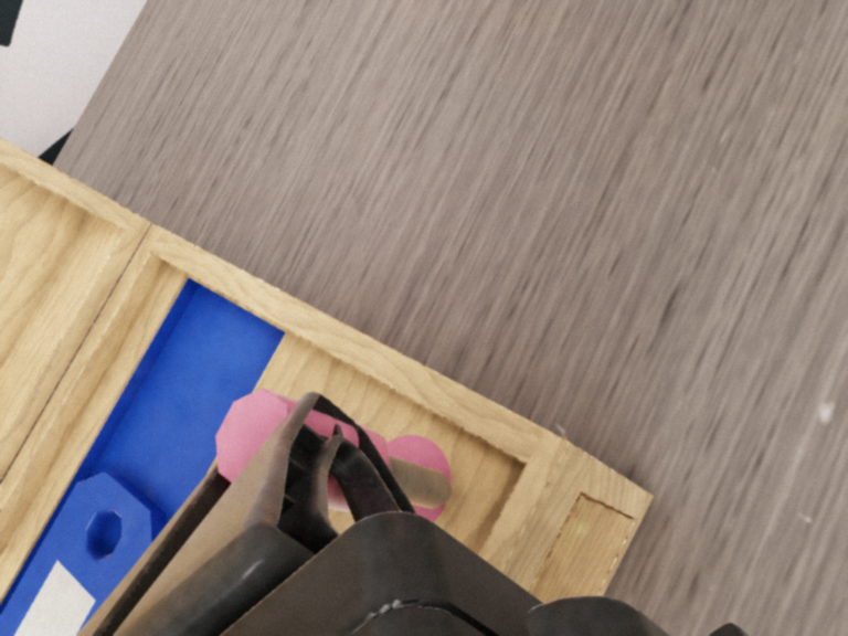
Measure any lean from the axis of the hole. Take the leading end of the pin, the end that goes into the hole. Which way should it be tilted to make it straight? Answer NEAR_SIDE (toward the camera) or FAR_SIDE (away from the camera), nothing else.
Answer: FAR_SIDE
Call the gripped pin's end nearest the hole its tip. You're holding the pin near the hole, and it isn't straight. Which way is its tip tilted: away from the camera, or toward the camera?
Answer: toward
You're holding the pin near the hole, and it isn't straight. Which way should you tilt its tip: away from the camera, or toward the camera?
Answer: away
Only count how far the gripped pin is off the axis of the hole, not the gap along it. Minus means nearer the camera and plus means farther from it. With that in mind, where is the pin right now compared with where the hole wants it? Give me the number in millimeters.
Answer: -9.8 mm
